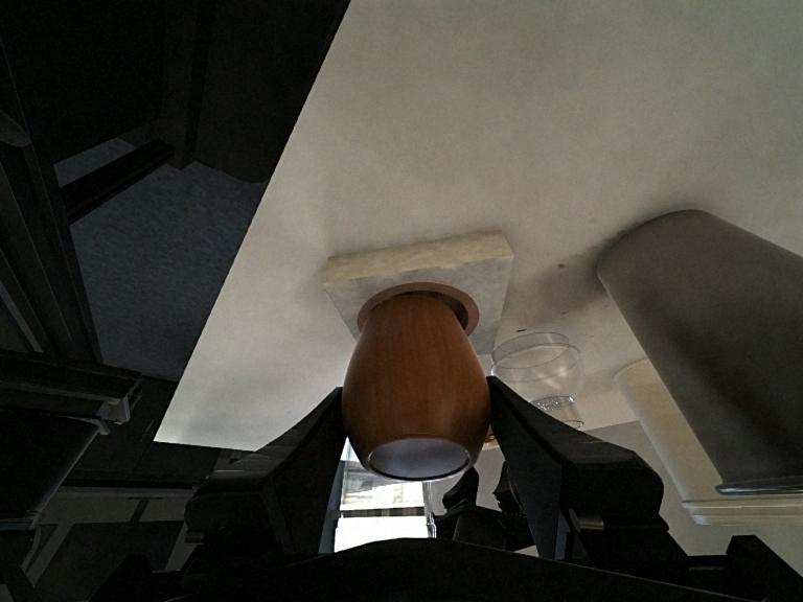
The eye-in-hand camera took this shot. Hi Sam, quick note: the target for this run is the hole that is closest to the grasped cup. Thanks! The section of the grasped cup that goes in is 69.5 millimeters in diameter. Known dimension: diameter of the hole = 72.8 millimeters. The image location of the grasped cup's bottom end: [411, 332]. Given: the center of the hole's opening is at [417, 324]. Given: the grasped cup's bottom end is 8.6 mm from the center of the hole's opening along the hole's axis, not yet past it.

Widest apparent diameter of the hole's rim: 101 px
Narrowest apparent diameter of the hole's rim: 59 px
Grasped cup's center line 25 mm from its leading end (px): [412, 360]
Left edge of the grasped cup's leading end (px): [364, 335]
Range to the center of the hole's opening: 18.0 cm
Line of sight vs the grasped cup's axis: 44°
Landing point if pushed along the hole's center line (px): [410, 322]
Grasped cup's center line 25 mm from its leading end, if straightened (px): [413, 365]

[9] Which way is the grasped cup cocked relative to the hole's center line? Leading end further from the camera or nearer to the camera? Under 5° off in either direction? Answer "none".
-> Further

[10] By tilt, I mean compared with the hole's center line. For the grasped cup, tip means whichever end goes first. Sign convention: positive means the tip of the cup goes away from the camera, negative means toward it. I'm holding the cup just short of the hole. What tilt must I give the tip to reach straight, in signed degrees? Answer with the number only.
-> -12

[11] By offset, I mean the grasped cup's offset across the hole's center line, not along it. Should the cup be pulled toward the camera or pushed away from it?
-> pushed

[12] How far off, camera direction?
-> 4.0 mm too close to the camera.

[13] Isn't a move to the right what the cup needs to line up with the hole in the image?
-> Yes

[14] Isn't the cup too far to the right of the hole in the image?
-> No
